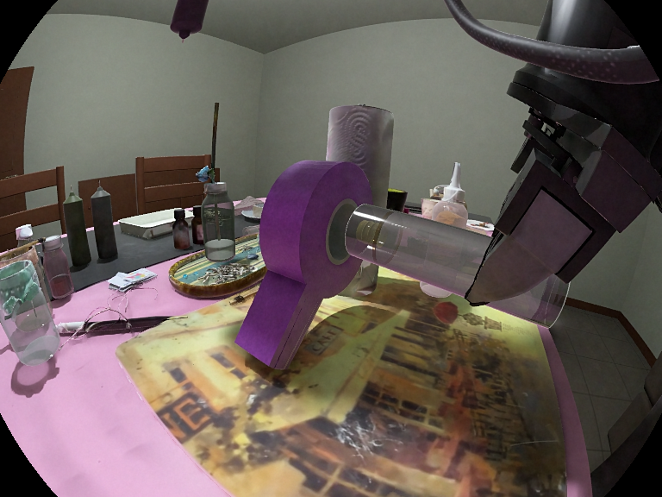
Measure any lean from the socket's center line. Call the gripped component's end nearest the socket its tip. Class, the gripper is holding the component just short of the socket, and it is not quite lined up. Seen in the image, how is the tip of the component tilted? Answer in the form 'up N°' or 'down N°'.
up 4°
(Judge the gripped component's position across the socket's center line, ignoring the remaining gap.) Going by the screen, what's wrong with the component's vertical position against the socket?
It's high
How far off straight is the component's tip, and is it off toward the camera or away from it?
7°, away from the camera
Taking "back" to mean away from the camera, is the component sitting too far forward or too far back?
too far back
